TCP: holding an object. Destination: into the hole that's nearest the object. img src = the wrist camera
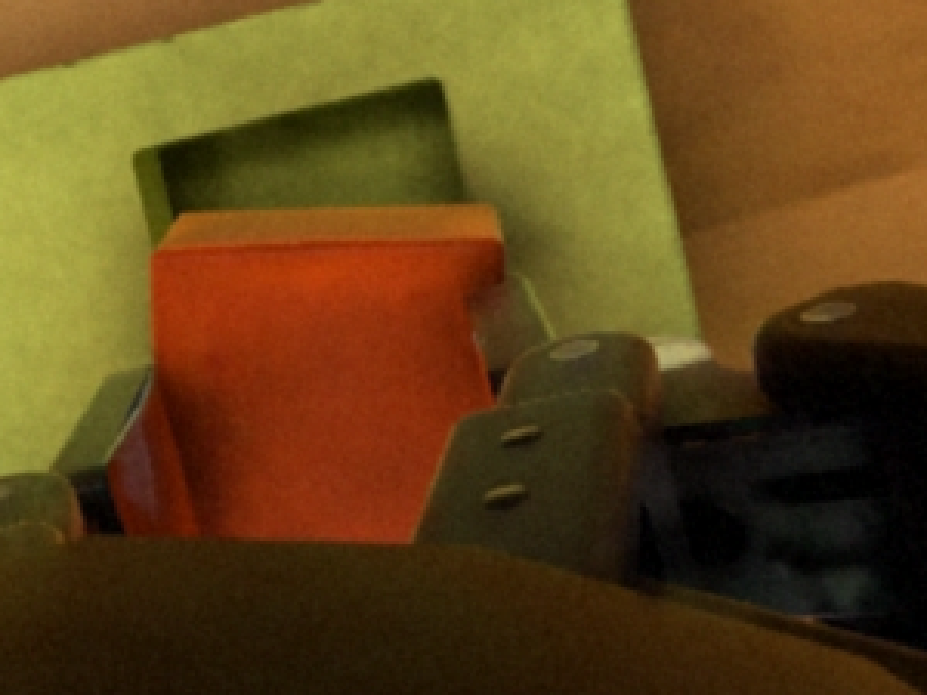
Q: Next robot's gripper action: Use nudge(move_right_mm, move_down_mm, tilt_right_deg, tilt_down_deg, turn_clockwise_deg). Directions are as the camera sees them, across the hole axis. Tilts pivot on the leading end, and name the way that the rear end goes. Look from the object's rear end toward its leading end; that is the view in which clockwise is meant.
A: nudge(-2.5, -10.8, -2, -2, -12)
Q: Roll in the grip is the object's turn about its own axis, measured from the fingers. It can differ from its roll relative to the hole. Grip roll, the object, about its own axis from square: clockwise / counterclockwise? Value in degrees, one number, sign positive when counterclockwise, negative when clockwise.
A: -13
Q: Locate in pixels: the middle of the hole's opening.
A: (319, 267)
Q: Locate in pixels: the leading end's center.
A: (340, 358)
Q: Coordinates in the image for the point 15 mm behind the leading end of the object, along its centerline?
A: (336, 389)
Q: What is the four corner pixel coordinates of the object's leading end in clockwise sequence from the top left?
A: (176, 210), (496, 202), (500, 504), (189, 509)
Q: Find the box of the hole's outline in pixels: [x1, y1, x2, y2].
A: [127, 75, 512, 451]
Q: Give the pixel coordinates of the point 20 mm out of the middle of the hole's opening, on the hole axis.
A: (305, 293)
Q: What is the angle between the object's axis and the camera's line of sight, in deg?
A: 13
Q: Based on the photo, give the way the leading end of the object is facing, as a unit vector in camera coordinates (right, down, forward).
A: [0.05, -0.15, 0.99]
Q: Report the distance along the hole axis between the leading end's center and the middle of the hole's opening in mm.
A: Can't tell exactly from nearly end-on: probably 0 to 10 mm. A look from the side would settle it.
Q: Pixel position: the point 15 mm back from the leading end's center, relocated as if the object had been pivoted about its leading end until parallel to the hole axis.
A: (331, 385)
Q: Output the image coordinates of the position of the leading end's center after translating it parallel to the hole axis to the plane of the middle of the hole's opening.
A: (340, 356)
